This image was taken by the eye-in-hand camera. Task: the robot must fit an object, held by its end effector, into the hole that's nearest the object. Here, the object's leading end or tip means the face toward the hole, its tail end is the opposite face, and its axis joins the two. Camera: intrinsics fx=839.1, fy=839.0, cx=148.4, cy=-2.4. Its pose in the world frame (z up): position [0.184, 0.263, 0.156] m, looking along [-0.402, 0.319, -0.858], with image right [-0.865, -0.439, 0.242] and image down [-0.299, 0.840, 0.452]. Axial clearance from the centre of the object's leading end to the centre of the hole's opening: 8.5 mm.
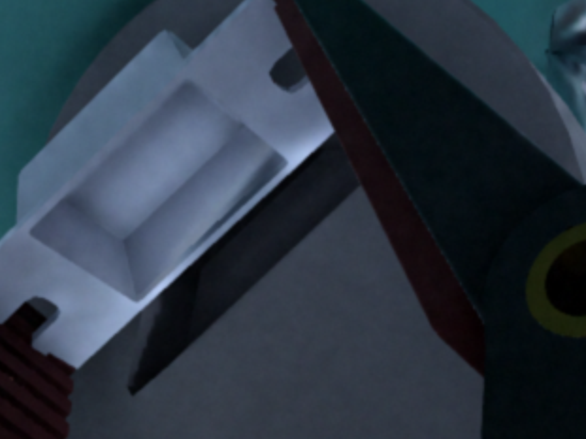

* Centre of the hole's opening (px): (242, 230)
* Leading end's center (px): (208, 211)
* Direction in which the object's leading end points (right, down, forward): [0.70, 0.62, 0.36]
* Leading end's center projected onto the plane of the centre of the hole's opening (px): (236, 221)
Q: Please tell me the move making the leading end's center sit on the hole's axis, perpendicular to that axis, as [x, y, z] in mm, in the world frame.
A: [-0.5, 0.1, 1.7]
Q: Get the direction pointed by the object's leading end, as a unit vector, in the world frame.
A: [-0.94, 0.32, 0.14]
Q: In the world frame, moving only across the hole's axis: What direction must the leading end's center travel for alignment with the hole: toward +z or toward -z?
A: +z
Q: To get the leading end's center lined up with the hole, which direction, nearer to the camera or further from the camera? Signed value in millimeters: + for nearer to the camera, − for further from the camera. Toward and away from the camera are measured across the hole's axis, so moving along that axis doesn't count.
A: +2
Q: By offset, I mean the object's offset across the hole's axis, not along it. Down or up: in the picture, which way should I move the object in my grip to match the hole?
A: down
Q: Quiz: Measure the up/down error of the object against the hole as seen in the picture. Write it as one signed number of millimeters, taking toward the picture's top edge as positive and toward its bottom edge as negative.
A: +1 mm
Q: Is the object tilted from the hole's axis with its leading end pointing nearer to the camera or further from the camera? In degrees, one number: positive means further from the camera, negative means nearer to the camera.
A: -21
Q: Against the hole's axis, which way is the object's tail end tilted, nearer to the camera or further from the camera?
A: Further
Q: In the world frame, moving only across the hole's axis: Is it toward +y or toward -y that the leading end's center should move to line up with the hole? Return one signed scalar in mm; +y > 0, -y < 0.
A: 0
